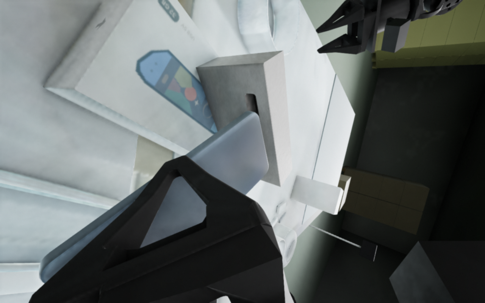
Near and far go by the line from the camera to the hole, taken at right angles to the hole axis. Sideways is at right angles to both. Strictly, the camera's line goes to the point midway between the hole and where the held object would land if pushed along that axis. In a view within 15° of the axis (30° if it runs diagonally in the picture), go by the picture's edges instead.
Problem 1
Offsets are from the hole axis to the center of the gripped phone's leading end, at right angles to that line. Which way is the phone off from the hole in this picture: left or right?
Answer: right

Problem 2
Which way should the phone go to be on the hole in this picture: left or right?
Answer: left

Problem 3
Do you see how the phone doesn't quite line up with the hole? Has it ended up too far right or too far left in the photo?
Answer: It's ended up too far right.

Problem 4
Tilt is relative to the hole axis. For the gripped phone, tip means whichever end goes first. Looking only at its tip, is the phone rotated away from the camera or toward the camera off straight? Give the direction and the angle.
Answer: Toward the camera, 8°

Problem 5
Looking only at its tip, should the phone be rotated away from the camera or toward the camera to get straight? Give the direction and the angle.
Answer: Away from the camera, 8°

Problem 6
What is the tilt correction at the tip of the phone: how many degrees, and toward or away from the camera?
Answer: 8° away from the camera

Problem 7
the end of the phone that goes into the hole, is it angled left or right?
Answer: right

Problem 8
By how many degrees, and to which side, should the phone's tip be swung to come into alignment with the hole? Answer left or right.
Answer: 5 degrees, left

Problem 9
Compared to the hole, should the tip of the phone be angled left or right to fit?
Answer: Left.

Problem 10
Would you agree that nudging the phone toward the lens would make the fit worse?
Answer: Yes

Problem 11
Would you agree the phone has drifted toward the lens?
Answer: Yes
